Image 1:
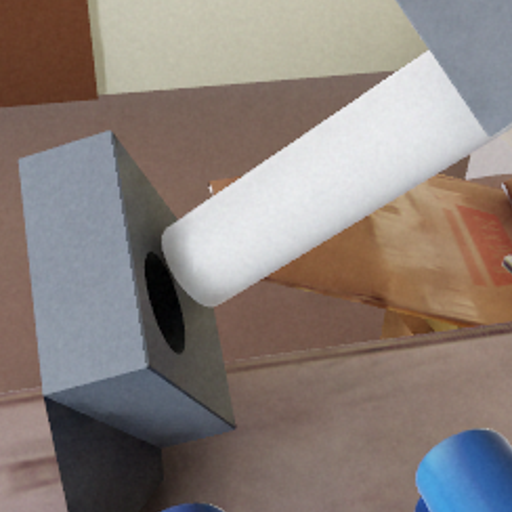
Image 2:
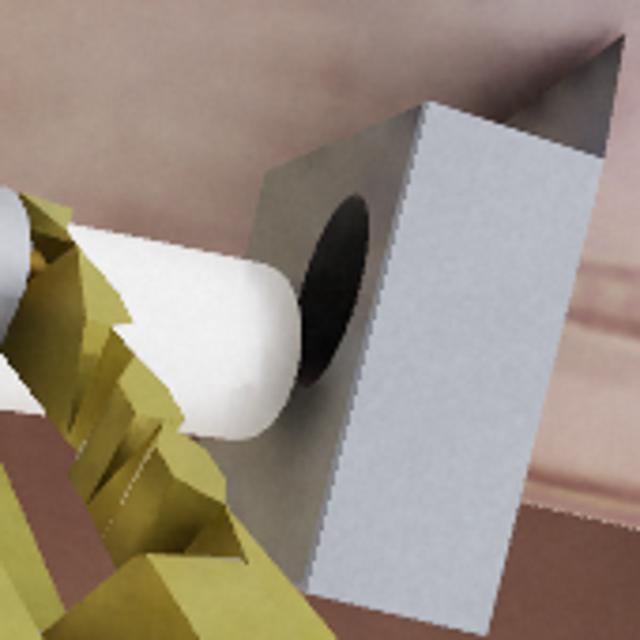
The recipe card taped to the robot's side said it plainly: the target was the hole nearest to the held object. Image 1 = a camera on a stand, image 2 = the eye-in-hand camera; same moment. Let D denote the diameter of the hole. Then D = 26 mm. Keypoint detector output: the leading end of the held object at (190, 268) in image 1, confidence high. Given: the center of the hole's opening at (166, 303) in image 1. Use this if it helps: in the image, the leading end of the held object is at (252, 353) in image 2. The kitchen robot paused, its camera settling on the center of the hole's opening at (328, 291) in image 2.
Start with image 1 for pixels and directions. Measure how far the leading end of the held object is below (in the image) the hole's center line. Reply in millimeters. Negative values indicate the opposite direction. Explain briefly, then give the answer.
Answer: Leading end at (190, 268), hole at (166, 303)
Gap along the axis ≈ 6.5 mm
Pushed straight in, it lands at (167, 274)
Its miss has a component of 26.9 px toward the top of the picture
Scale that way ≈ 3.99 px/mm
Offset = 26.9 / 3.99 = 6.7 mm
So: -6.7

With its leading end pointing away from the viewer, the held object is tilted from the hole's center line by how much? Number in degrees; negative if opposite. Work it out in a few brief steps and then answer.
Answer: If it were straight, the held object would be seen about 77° from end-on
It's seen about 64° from end-on
Its tail end leans 77 - 64 = 13° toward the viewer, so its leading end points away from the viewer
So: 13

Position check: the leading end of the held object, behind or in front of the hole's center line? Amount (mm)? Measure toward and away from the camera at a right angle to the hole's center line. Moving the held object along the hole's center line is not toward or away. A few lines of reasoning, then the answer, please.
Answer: Image 1: leading end at (190, 268), hole at (166, 303)
Image 2: leading end at (252, 353), hole at (328, 291)
Let g be the gap along the axis, d the offset away from image 1's camera, and s the offset downward in image 1
s ≈ -6.7 mm
In image 1 it looks 8.6 mm out along the axis: 0.96 g + 0.27 d + 0.01 s = 8.6
In image 2 it looks 10.6 mm across the axis (down is positive): 0.57 d - 0.82 s = 10.6
Solving: g = 6.5 mm, d = 9.0 mm
So: 9.0 mm behind

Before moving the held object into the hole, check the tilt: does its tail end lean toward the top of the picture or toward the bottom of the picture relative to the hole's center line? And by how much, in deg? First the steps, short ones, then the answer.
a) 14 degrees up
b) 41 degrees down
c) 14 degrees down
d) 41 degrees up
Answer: Leading end at (190, 268)
50 mm back along its center line: (355, 163)
If it were straight, that would be at (380, 213)
The difference has a component of 52.8 px toward the top of the picture
At about 4.26 px/mm, that's 52.8 / 4.26 = 12.4 mm
Its tail end leans asin(12.4 / 50) = 14° that way, so its leading end points toward the bottom of the picture
So: a

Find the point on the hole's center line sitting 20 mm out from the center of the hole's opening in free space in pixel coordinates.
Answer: (242, 281)

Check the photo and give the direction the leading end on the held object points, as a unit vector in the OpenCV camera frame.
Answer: [-0.81, 0.43, 0.39]

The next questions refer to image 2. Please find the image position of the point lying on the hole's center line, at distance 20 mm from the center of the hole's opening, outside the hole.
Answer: (183, 248)

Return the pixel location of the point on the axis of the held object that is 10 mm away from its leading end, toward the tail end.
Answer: (189, 342)

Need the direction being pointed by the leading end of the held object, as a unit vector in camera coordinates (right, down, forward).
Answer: [0.80, 0.09, 0.59]

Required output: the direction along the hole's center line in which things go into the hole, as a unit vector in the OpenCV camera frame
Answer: [0.93, 0.24, 0.30]

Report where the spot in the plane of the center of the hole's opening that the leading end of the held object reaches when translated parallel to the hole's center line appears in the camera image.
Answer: (298, 365)

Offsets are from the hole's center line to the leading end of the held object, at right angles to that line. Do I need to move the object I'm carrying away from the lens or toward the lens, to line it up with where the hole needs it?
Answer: I need to move it toward the lens.
